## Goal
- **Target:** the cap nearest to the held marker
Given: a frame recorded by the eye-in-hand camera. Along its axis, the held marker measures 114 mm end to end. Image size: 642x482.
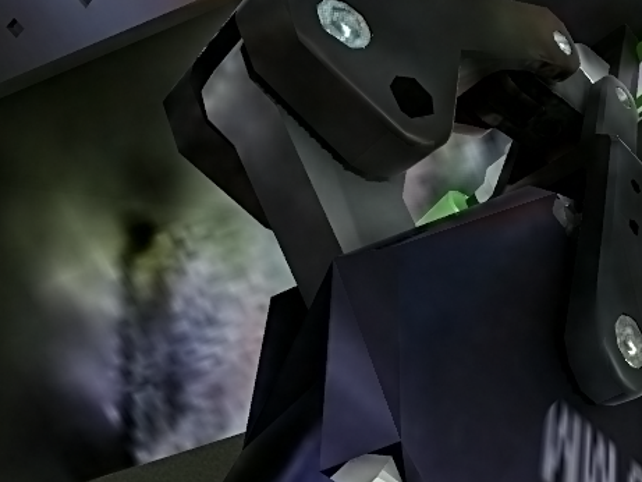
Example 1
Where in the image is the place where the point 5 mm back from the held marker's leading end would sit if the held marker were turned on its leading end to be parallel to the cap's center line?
(481, 194)
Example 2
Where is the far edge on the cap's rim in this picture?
(474, 204)
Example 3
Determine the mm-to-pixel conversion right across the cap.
3.1
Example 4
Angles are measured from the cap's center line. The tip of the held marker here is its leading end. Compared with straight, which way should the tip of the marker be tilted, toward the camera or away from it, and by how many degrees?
Toward the camera, 8°
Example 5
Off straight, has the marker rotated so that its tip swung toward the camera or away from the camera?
Away from the camera
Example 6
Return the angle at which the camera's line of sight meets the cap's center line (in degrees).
68°
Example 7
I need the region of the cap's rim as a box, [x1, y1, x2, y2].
[452, 194, 484, 224]
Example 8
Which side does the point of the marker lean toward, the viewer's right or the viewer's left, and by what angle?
The viewer's left, 9°
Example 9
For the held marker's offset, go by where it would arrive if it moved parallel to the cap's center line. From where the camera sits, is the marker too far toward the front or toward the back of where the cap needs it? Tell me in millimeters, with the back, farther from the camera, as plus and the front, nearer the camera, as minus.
-5.1 mm
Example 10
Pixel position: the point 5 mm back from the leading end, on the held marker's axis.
(482, 197)
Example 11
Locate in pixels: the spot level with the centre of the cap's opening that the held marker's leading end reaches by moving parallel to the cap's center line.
(463, 212)
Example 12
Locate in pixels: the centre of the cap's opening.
(469, 209)
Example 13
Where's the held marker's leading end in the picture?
(470, 205)
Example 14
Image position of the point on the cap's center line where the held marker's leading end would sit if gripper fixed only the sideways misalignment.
(475, 202)
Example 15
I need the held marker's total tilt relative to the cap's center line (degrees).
12°
